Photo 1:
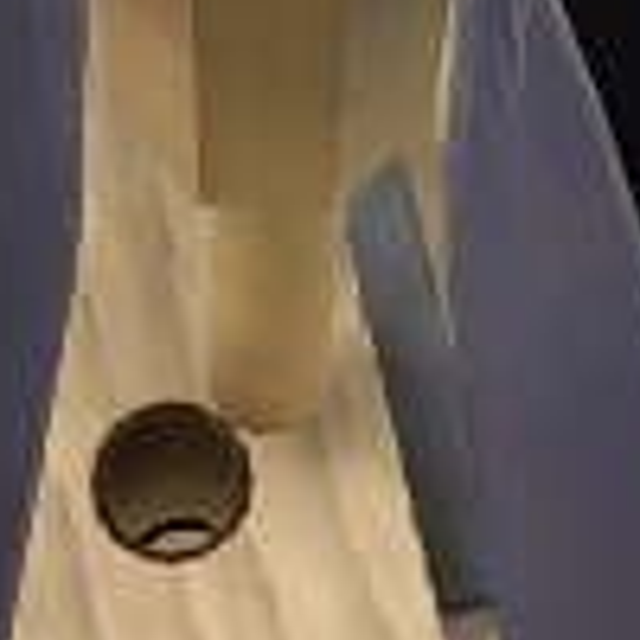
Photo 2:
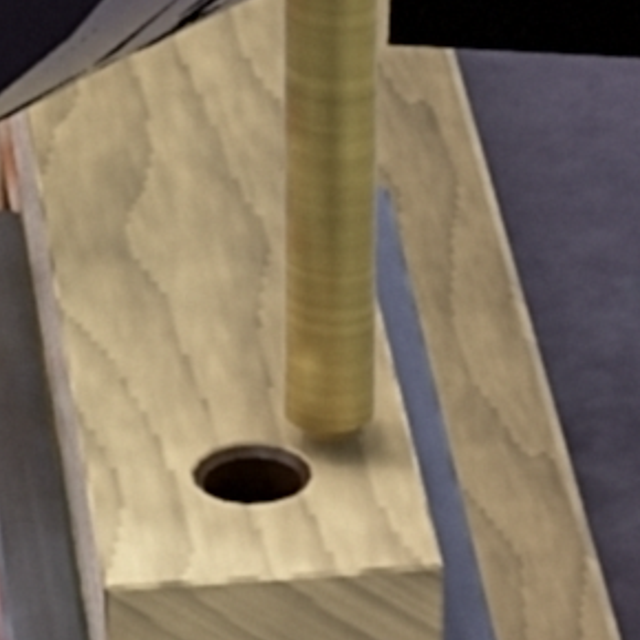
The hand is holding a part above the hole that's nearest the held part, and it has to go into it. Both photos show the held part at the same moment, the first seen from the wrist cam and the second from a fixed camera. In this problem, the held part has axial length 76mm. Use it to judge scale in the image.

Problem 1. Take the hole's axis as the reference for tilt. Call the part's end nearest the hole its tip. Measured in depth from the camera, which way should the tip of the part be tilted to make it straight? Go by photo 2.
Away from the camera
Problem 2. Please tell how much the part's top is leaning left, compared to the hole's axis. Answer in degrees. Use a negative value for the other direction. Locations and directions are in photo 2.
-1
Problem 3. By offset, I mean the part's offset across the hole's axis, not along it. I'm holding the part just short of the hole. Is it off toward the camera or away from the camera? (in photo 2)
It's off away from the camera.
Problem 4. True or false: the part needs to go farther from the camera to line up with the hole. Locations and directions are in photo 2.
False
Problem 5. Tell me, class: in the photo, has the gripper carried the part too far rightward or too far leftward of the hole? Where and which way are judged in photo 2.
It has carried it too far rightward.
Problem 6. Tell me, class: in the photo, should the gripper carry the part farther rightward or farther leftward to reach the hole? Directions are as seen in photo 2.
It should carry it farther leftward.
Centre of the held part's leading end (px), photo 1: [266, 382]
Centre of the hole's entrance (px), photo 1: [171, 480]
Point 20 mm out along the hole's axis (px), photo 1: [159, 392]
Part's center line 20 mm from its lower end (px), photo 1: [269, 254]
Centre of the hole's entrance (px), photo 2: [252, 472]
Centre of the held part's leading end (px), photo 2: [328, 430]
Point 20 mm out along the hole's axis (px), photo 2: [248, 203]
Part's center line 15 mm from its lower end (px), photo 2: [329, 224]
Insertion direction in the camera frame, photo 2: [0.05, 0.85, 0.52]
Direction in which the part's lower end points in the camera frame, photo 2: [0.03, 0.88, 0.47]
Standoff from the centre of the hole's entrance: 0.8 mm
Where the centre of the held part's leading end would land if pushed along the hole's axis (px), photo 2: [328, 440]
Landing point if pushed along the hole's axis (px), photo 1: [266, 386]
